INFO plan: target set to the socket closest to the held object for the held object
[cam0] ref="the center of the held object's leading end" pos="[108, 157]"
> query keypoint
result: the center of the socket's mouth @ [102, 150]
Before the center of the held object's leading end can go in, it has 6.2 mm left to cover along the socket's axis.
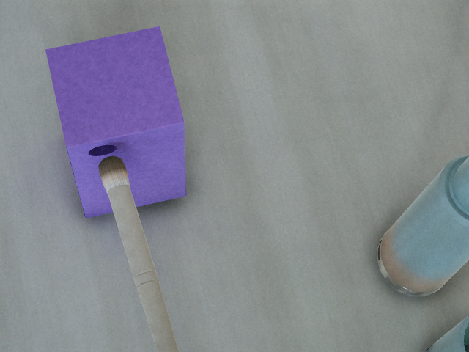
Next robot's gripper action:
Tilt the held object's back end 4.1 degrees left and 3.3 degrees to the near side, pivoting on its leading end. Move the held object 2 mm left and 6 mm to the far side. Then guide it straight in.
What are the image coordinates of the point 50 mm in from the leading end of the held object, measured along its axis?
[146, 281]
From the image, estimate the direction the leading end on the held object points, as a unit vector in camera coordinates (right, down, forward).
[-0.31, -0.90, 0.29]
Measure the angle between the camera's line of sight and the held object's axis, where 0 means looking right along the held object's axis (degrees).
70.2 degrees
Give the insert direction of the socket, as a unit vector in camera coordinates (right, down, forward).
[-0.24, -0.90, 0.36]
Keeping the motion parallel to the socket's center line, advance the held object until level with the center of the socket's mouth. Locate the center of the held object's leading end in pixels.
[105, 143]
